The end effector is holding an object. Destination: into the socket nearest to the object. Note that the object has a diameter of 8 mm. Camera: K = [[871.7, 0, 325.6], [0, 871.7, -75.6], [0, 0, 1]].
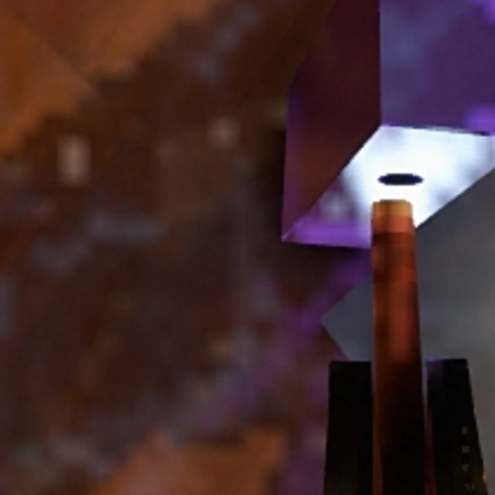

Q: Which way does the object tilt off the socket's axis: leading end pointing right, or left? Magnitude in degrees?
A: left, 1°
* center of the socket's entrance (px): (400, 179)
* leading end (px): (392, 203)
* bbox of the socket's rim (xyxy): [376, 172, 424, 186]
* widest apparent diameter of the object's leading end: 41 px
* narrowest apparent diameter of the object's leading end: 11 px
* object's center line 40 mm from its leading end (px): (401, 457)
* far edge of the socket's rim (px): (400, 186)
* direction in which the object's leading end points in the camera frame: [0.00, -0.85, 0.53]
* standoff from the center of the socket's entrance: 4.5 mm
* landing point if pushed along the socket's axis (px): (391, 179)
